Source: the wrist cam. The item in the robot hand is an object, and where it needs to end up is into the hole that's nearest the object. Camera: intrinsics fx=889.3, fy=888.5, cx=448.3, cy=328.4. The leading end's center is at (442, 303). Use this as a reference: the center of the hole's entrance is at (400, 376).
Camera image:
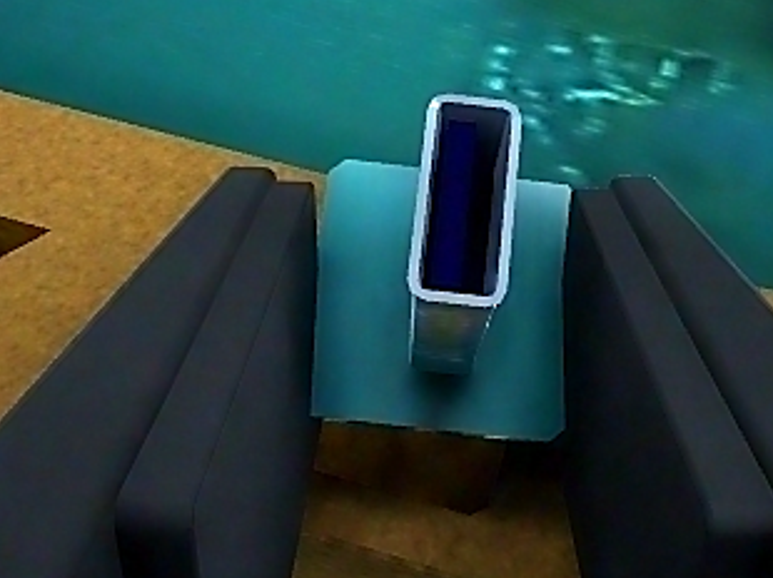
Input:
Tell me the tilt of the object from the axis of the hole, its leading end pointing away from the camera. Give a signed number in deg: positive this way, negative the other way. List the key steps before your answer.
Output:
If it were straight, the object would be seen about 37° from end-on
It's seen about 17° from end-on
Its upper end leans 37 - 17 = 20° nearer to the camera, so its leading end points further from the camera
Answer: 20
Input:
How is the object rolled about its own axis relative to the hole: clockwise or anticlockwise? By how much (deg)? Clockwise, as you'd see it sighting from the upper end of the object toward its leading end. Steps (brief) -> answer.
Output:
Across its leading end, its midline runs from (315, 289) to (568, 318)
Matched to the hole, that would run from (321, 266) to (564, 342)
So it's rolled about 11° anticlockwise
Answer: anticlockwise, 11°
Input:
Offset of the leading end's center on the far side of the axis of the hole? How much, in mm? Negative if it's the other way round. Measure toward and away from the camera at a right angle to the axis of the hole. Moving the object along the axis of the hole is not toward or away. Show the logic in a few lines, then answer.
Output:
Leading end at (442, 303), hole at (400, 376)
Gap along the axis ≈ 12.3 mm
Pushed straight in, it lands at (434, 380)
Its miss has a component of 1.0 px nearer to the camera
Scale that way ≈ 8.75 px/mm
Offset = 1.0 / 8.75 = 0.1 mm
Answer: -0.1
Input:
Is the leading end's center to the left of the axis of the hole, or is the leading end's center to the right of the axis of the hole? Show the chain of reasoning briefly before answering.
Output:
Leading end at (442, 303), hole at (400, 376)
Gap along the axis ≈ 12.3 mm
Pushed straight in, it lands at (434, 380)
Its miss has a component of 33.7 px to the right
Scale that way ≈ 10.35 px/mm
Offset = 33.7 / 10.35 = 3.3 mm
Answer: right
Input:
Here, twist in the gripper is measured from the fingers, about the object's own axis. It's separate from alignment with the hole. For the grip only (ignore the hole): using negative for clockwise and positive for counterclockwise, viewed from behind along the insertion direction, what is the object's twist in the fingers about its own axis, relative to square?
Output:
-5°
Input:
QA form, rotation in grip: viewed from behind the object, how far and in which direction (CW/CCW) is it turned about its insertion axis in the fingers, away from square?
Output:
5° CW
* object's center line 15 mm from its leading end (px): (453, 241)
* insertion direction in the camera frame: [-0.07, 0.58, 0.81]
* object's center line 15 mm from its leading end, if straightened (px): (456, 178)
